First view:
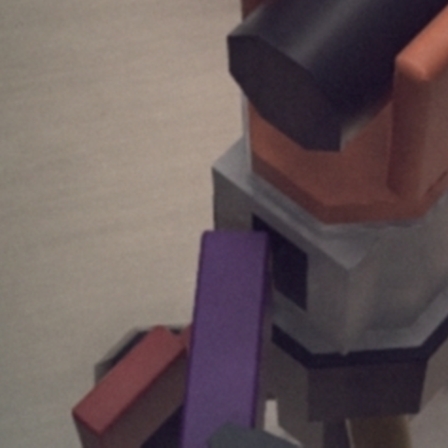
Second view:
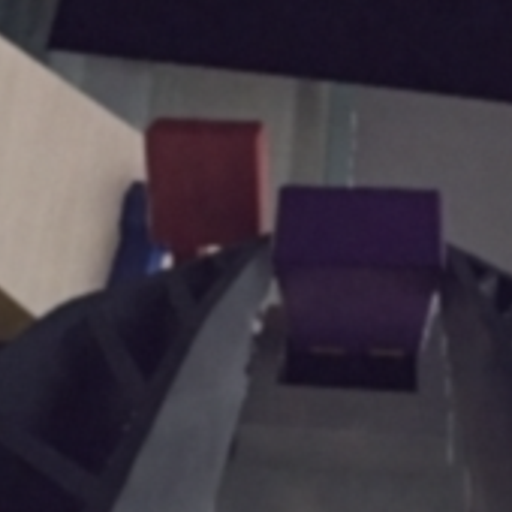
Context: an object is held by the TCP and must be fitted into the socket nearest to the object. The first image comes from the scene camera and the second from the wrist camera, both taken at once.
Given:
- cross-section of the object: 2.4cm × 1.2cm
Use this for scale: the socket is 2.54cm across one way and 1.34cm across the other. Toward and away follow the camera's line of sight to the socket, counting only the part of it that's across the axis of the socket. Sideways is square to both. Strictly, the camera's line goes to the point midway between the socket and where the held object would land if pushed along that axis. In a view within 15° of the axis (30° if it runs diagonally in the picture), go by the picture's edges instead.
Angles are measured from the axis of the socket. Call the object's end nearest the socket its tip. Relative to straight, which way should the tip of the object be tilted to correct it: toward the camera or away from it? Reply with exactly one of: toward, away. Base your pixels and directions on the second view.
toward
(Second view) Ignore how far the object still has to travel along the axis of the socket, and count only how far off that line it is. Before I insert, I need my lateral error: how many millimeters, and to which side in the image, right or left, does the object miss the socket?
1.8 mm, right
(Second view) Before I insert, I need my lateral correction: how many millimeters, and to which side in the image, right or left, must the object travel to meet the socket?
1.8 mm, left
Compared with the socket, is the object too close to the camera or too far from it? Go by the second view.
Too far
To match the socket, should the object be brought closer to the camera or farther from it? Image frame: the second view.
Closer
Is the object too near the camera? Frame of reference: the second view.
No
